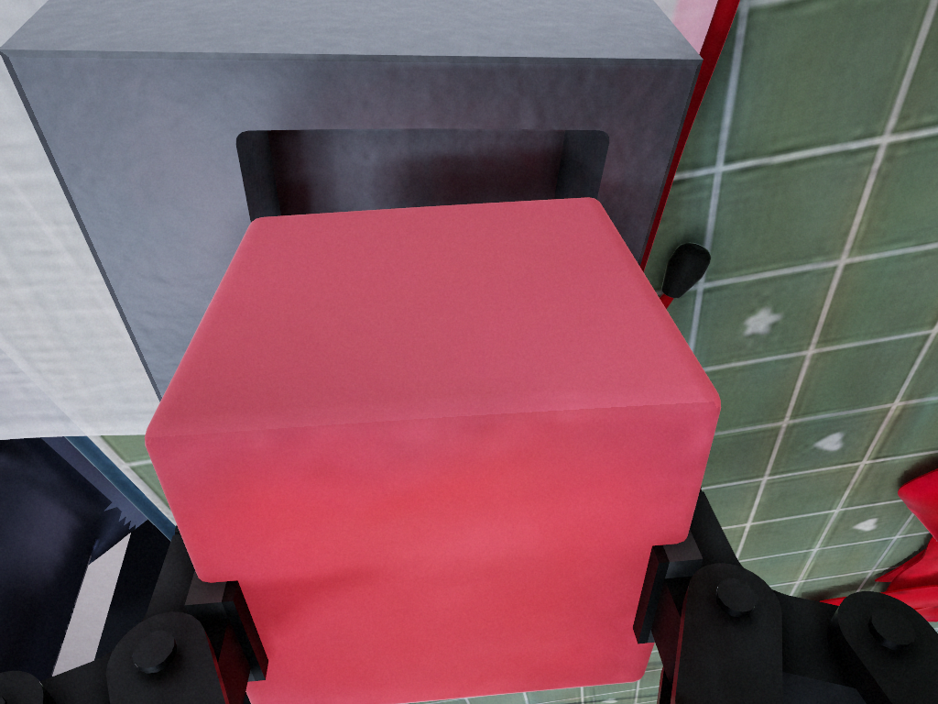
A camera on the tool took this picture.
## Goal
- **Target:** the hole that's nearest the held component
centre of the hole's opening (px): [425, 274]
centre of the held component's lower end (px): [431, 342]
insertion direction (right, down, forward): [-0.10, -0.72, 0.69]
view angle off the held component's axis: 35°
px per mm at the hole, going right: 4.1
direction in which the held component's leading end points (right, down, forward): [-0.09, -0.59, 0.80]
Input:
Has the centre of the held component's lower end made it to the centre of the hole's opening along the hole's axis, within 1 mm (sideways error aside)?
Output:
no
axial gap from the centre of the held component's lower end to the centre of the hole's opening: 16.7 mm
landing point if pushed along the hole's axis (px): [427, 295]
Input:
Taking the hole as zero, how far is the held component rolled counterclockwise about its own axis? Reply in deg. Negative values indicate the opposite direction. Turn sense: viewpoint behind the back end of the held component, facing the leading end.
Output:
3
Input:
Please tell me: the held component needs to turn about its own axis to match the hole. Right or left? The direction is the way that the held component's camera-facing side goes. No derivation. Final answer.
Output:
right
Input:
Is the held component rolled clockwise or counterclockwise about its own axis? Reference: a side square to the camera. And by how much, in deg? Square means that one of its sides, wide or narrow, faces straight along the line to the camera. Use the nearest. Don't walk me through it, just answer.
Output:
clockwise, 1°
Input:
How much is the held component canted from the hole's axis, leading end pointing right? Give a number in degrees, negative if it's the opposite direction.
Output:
0
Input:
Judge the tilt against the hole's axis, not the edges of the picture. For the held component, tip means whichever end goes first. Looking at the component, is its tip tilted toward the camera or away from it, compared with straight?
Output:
away
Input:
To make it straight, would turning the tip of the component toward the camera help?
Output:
Yes
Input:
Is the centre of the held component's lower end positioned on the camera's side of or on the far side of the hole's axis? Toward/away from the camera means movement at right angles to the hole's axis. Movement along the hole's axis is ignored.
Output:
far side
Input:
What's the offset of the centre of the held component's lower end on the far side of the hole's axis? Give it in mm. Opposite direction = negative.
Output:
6.7
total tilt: 10°
